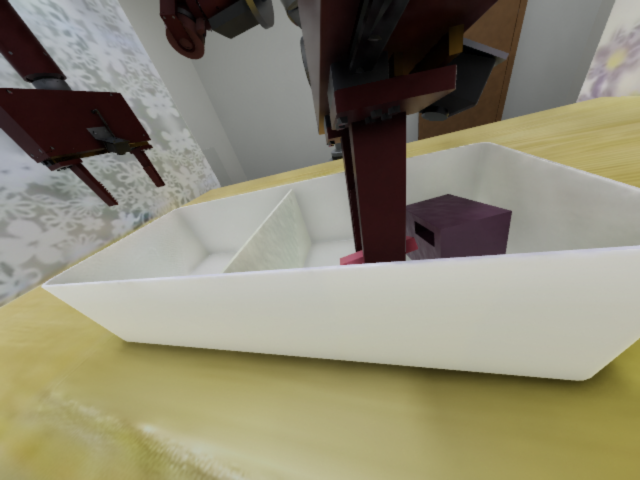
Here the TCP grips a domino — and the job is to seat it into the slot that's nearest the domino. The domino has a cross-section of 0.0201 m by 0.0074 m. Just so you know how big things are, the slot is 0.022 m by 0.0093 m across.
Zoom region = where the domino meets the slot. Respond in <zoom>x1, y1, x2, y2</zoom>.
<zoom>310, 170, 450, 310</zoom>
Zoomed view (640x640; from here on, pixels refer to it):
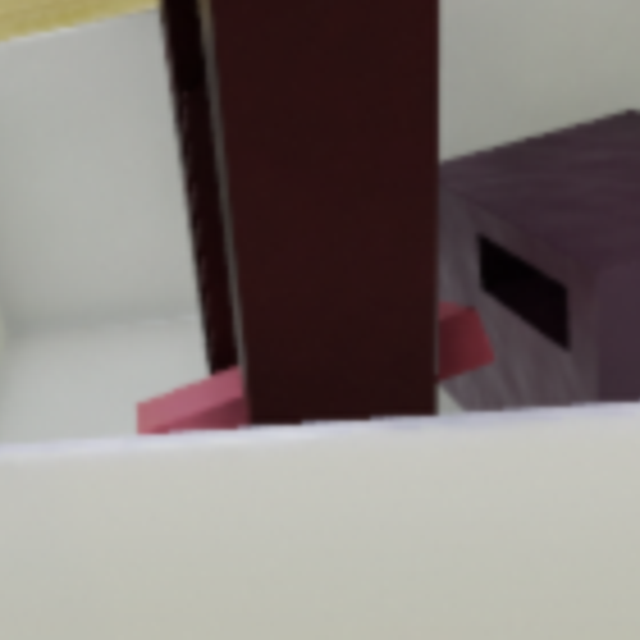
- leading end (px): [456, 325]
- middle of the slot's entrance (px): [520, 288]
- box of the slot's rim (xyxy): [477, 231, 569, 354]
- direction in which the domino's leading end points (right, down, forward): [0.92, -0.37, -0.12]
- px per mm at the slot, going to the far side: 3.5
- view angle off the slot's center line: 66 deg
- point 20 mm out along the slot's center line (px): [372, 327]
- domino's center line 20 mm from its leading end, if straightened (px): [311, 363]
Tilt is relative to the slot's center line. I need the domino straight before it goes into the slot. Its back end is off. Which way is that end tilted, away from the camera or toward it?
Away from the camera.
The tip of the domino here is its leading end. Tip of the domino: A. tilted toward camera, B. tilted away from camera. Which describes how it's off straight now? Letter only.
A
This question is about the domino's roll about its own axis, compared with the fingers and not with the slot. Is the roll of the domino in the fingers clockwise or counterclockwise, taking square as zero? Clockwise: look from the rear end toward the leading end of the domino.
counterclockwise
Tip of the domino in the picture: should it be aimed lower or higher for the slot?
lower
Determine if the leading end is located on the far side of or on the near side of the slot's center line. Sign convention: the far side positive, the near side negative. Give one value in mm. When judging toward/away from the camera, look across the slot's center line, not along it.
+1
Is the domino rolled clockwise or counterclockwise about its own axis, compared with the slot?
counterclockwise
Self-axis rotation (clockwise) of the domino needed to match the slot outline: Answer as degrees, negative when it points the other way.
+20
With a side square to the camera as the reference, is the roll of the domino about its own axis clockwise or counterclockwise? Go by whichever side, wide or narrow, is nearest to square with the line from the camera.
clockwise
